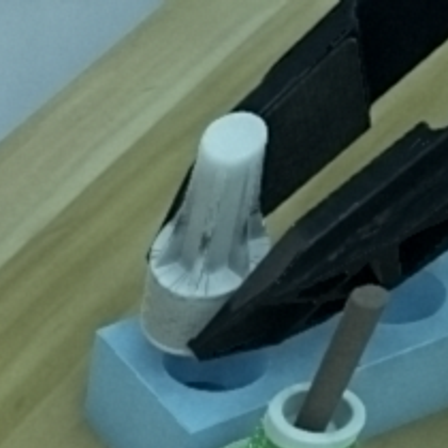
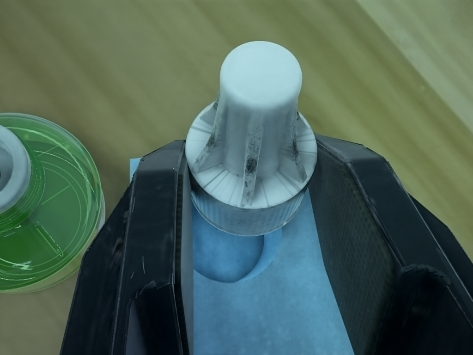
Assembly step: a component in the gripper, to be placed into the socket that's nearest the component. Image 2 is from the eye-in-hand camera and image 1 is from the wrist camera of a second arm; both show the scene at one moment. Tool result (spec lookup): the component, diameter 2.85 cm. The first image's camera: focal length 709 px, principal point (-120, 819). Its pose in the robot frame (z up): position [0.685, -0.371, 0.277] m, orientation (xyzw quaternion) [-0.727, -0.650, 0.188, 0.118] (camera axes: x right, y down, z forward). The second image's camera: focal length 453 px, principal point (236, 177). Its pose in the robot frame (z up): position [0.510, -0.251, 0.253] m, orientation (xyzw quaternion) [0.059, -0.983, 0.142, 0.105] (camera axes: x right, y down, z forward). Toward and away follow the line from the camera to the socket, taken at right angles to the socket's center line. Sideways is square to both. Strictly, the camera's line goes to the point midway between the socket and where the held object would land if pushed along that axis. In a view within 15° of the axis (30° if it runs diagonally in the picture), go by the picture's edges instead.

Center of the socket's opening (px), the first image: (215, 357)
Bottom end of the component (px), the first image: (195, 311)
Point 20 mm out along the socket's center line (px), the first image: (238, 281)
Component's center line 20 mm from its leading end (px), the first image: (211, 238)
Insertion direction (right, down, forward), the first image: [0.12, 0.42, 0.90]
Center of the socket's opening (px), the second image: (229, 226)
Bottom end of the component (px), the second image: (247, 180)
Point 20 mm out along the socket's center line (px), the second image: (247, 211)
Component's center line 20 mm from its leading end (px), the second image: (252, 140)
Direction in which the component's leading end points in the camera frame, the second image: [-0.03, 0.41, 0.91]
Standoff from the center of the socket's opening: 14 mm
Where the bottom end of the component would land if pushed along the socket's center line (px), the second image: (234, 193)
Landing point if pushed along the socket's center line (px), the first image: (182, 361)

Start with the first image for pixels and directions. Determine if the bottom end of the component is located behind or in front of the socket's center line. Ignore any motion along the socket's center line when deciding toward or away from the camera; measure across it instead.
In front

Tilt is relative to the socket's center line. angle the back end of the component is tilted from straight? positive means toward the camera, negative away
+14°

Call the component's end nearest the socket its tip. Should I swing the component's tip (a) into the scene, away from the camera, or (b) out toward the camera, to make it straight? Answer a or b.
b
